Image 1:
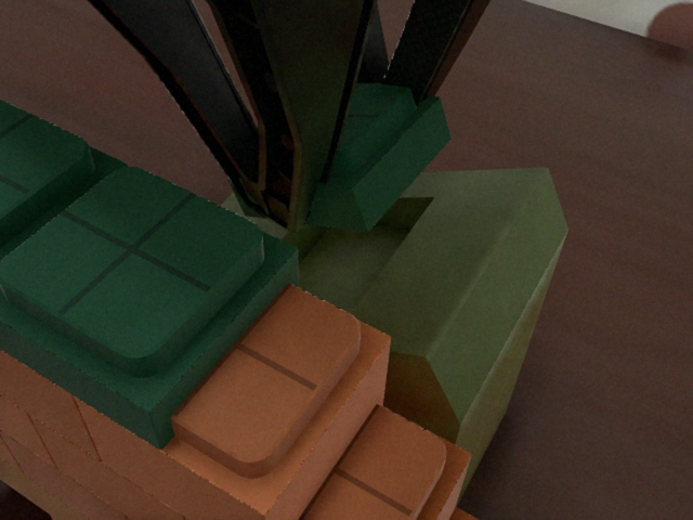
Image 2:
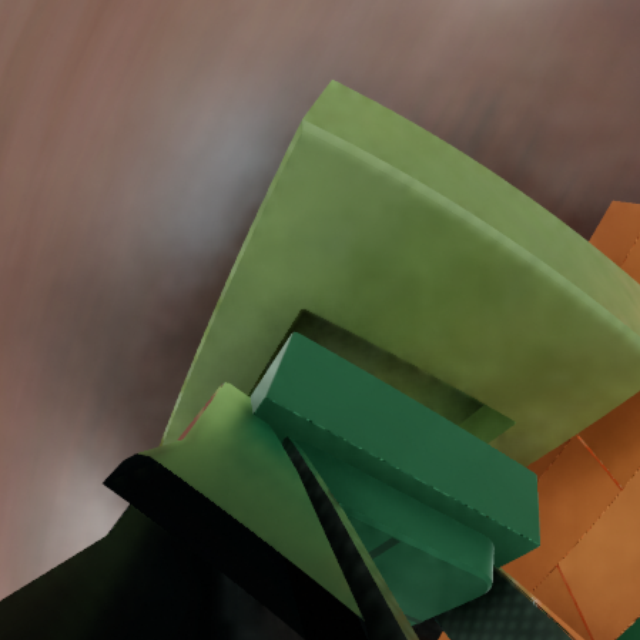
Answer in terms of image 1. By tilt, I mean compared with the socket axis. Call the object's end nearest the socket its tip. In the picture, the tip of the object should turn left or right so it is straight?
right

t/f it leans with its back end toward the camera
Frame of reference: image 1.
true

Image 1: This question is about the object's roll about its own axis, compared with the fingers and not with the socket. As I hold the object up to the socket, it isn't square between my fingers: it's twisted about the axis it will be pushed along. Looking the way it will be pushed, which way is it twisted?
Counterclockwise

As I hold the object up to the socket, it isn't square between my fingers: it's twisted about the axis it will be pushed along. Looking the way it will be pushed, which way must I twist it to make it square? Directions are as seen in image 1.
Clockwise

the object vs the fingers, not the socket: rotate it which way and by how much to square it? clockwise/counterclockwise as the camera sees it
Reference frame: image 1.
clockwise, 9°

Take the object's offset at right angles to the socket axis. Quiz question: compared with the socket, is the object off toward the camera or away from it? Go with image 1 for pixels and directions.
Toward it

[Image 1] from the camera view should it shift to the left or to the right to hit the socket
to the left

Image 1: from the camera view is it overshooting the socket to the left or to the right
to the right

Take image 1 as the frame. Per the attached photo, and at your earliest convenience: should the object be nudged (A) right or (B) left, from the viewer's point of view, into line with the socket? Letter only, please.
B
